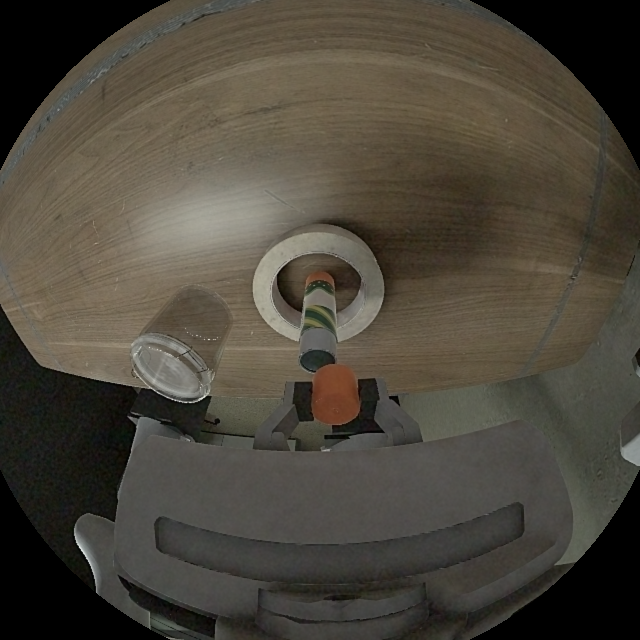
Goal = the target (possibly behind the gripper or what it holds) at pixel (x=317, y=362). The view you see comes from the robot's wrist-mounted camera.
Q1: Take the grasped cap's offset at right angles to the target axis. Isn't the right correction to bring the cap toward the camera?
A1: Yes

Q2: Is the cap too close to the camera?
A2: No.

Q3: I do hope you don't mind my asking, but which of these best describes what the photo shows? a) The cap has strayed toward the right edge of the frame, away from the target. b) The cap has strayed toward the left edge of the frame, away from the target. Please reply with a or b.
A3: a

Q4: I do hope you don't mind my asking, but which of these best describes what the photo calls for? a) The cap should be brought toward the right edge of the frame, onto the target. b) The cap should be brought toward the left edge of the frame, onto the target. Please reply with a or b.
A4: b

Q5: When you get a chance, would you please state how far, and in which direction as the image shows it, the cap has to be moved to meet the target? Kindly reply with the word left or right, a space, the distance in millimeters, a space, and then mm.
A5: left 10.2 mm

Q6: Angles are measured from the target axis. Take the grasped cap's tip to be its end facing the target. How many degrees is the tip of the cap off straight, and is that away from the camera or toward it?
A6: 11°, away from the camera

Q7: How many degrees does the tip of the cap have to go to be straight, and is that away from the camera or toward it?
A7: 11°, toward the camera
